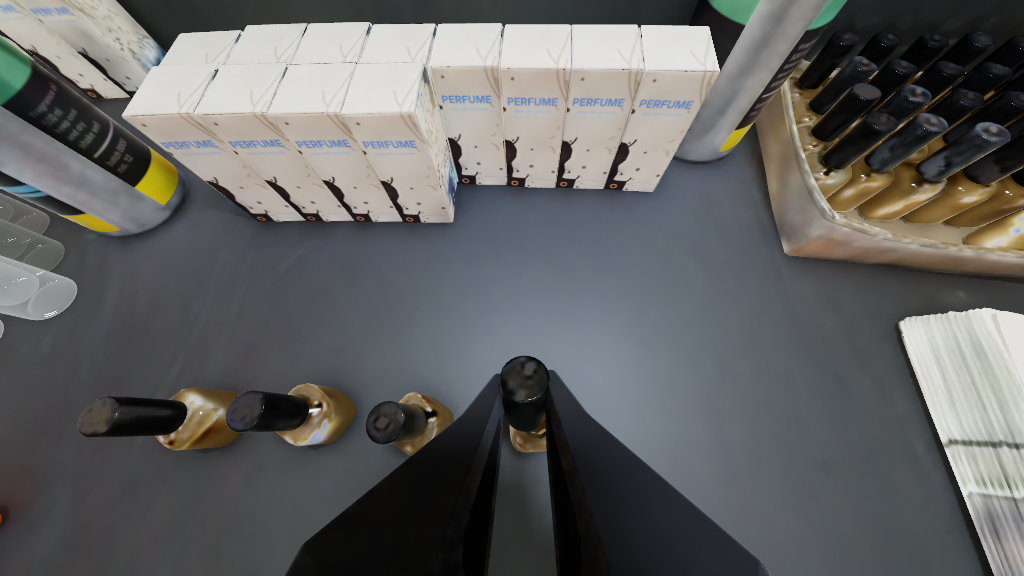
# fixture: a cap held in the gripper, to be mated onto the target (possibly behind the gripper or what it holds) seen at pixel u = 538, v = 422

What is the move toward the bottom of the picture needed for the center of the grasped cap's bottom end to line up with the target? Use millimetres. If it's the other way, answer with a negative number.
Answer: 4.0
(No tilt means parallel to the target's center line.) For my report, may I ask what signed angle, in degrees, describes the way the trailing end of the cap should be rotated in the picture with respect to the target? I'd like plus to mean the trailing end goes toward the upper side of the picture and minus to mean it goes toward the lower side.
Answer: -17°
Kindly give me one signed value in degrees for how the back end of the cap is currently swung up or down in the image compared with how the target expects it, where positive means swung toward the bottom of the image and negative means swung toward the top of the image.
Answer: -17°
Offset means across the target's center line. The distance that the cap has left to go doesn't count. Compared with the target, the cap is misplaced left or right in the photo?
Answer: Left
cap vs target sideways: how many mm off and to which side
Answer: 5.2 mm, left
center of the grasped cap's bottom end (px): [524, 410]
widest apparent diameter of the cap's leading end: 42 px
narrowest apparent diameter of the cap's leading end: 41 px
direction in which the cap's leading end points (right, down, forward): [0.03, 0.64, 0.76]
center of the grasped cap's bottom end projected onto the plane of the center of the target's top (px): [524, 411]
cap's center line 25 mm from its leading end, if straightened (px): [525, 407]
